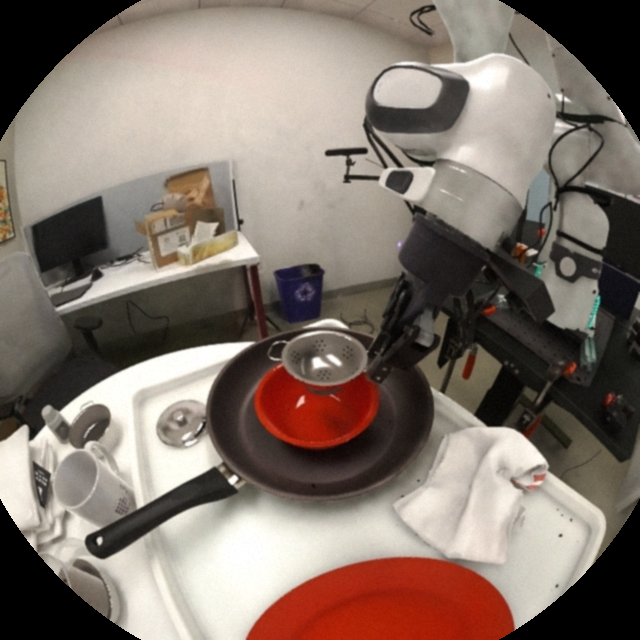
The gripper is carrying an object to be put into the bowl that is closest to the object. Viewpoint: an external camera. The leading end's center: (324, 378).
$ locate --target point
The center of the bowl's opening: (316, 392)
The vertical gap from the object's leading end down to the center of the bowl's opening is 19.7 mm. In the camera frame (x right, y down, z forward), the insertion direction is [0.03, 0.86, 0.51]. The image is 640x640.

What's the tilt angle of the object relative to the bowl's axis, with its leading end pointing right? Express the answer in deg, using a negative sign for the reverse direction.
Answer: -1.9

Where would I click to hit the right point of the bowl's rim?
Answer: (375, 389)

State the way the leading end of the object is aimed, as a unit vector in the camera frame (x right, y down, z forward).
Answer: [0.00, 0.85, 0.52]

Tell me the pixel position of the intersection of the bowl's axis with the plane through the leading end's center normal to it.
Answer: (316, 382)

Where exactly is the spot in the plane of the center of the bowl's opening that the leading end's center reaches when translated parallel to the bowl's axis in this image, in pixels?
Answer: (324, 389)
